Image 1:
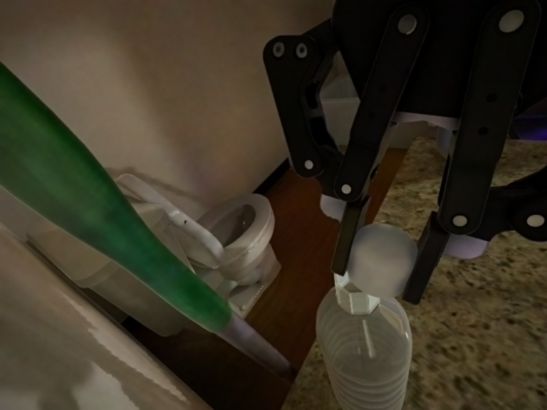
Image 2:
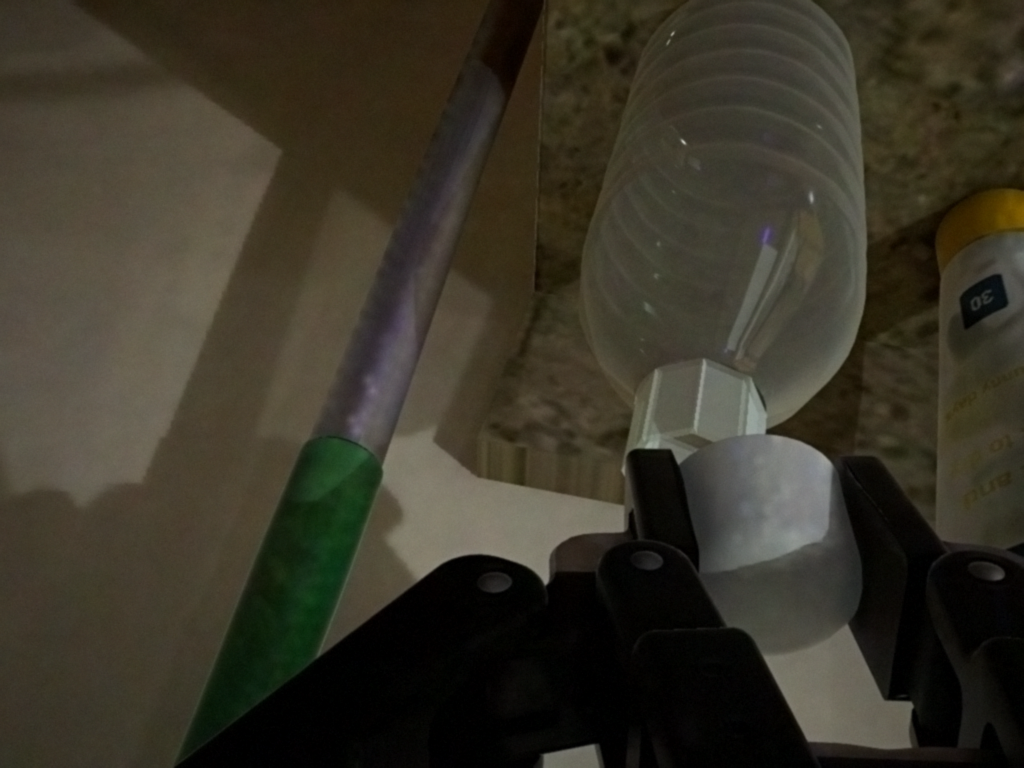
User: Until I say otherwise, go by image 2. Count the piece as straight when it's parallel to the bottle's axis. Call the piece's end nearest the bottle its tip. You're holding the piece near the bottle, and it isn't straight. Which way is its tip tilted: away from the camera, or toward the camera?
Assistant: away
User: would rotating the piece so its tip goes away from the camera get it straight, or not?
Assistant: no
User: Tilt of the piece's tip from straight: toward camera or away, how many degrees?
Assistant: Away, 2°
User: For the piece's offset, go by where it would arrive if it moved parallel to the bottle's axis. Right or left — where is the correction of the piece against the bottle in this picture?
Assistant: Left
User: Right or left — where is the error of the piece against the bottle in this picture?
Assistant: Right
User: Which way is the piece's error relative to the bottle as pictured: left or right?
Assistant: Right
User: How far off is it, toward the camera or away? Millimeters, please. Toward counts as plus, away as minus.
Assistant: +2.2 mm
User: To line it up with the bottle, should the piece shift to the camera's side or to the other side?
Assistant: the other side
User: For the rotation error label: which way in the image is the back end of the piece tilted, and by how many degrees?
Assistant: Right, 11°
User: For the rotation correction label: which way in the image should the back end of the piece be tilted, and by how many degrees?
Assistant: Left, 11°
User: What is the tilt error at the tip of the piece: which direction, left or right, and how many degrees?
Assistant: Left, 11°
